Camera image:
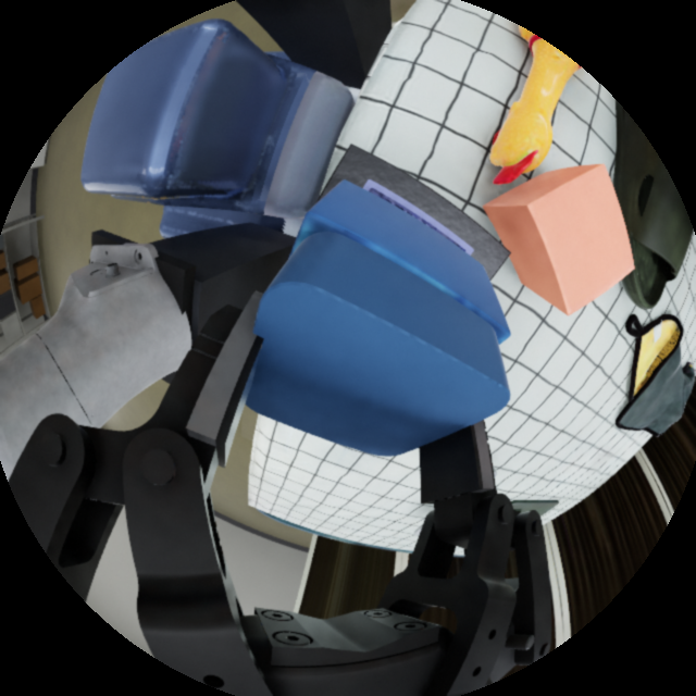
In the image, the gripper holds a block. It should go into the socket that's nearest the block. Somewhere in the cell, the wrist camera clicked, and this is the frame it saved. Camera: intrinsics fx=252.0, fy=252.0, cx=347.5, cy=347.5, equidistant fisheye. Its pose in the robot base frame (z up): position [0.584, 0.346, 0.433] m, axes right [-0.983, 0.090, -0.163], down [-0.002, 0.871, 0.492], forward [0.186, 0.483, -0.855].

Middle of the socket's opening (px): [390, 263]
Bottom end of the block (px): [378, 280]
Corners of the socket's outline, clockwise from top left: [371, 187], [466, 250], [404, 332], [317, 279]
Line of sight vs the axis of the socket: 10°
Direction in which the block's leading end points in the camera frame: [0.18, -0.74, 0.65]
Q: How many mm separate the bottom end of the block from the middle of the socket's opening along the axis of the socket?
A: Can't tell exactly when looking along the axis: roughly 39 to 55 mm. A look from the side would settle it.
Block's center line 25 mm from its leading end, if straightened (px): [374, 299]
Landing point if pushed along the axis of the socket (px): [382, 261]
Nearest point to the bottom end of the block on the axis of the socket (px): [389, 282]
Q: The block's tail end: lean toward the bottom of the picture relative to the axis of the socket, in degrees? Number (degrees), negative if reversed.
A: 19
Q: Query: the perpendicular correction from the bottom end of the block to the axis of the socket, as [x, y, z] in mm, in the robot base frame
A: [-4.5, 1.1, 0.0]
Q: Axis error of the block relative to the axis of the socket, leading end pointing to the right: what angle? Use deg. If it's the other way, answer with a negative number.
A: 2
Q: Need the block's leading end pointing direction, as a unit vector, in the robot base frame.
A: [-0.06, -0.32, -0.95]
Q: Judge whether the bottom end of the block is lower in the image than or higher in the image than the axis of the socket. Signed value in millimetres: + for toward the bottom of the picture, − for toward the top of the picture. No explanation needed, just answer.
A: -0.7
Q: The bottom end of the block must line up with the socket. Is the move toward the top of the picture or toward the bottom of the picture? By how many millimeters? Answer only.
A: Down, 0.7 mm
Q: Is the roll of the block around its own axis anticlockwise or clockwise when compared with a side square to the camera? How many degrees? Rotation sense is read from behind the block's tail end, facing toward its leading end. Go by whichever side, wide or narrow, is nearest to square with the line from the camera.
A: Clockwise, 22°
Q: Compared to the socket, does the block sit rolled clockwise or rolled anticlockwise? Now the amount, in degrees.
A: Anticlockwise, 1°
